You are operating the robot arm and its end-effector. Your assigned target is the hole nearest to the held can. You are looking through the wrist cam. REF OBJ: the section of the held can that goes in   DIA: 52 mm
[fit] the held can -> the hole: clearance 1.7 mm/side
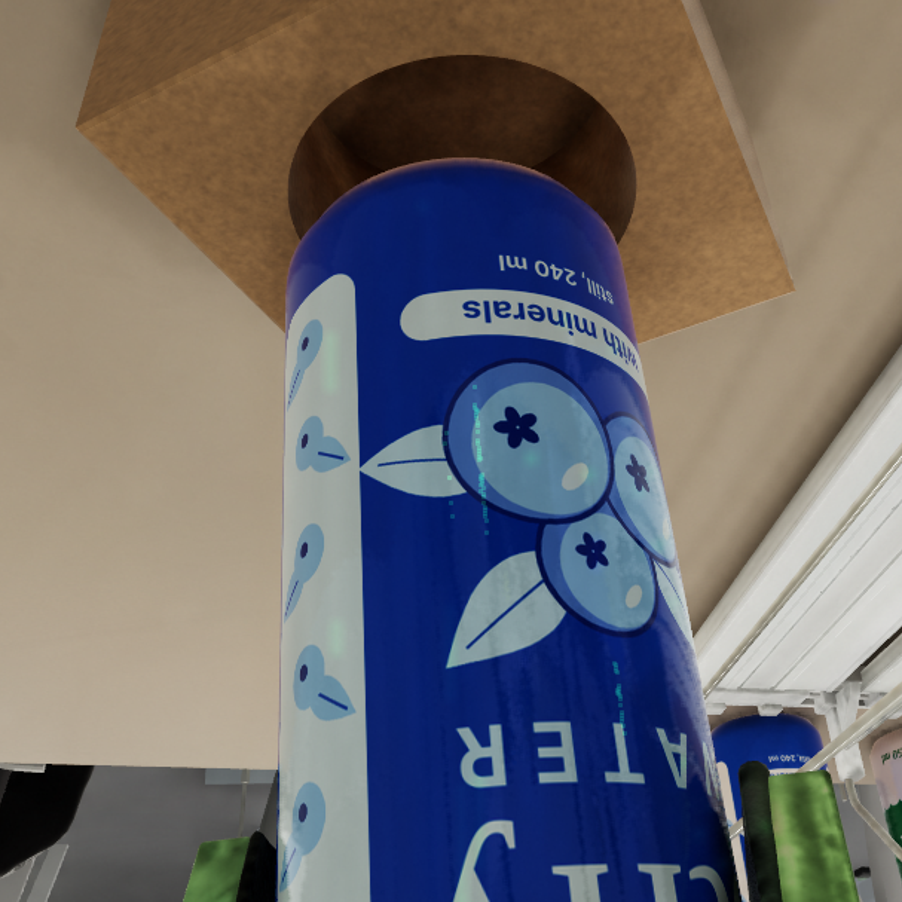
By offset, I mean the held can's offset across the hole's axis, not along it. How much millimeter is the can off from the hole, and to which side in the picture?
1.9 mm to the left

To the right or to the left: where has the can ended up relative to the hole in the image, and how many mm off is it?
To the left, 1.9 mm

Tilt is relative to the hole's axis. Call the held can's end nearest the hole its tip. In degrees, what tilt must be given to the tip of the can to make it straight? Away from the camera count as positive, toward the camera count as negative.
+5°

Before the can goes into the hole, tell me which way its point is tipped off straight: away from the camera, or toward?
Toward

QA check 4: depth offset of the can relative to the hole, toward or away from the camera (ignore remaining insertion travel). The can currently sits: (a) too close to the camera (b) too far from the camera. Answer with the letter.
b

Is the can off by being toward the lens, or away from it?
Away from the lens, 4.1 mm.

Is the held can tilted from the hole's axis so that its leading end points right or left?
Left

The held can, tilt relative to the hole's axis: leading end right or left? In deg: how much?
Left, 2°
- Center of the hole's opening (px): (462, 205)
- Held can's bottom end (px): (452, 261)
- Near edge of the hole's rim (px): (457, 54)
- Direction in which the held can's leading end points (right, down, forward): [-0.07, -0.86, 0.51]
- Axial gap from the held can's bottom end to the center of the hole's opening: 8.4 mm
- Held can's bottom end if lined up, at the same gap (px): (464, 242)
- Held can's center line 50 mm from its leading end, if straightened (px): (461, 535)
